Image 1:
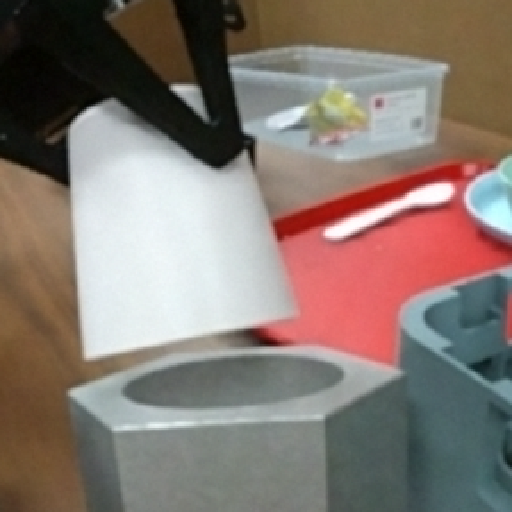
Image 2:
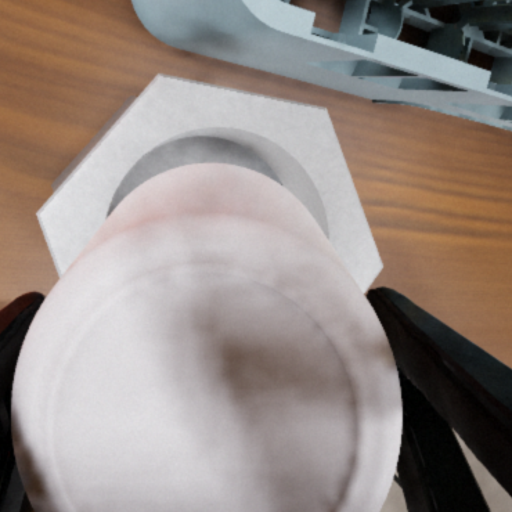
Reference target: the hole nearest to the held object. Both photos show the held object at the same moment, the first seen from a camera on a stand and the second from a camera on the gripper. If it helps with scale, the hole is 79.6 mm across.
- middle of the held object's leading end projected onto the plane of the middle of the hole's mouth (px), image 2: (202, 275)
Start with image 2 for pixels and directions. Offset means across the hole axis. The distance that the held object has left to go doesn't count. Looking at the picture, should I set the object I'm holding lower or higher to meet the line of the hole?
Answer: higher
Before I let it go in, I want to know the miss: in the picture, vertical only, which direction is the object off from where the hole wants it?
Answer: Down
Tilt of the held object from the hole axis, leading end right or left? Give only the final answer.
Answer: right
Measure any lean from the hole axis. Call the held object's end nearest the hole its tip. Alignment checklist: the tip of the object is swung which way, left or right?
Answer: right
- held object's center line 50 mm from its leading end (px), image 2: (208, 340)
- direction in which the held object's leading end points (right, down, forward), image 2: [0.01, 0.05, 1.00]
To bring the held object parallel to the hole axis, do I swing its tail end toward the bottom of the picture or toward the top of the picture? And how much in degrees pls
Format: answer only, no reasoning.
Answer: up, 0.2 degrees
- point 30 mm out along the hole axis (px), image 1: (225, 295)
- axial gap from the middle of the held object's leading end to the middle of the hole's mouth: 16.0 mm
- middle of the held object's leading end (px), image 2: (210, 285)
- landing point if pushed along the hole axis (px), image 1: (196, 381)
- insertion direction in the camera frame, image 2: [-0.17, 0.05, 0.98]
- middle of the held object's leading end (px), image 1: (192, 337)
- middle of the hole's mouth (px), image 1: (232, 378)
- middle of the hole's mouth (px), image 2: (220, 242)
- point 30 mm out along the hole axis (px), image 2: (241, 255)
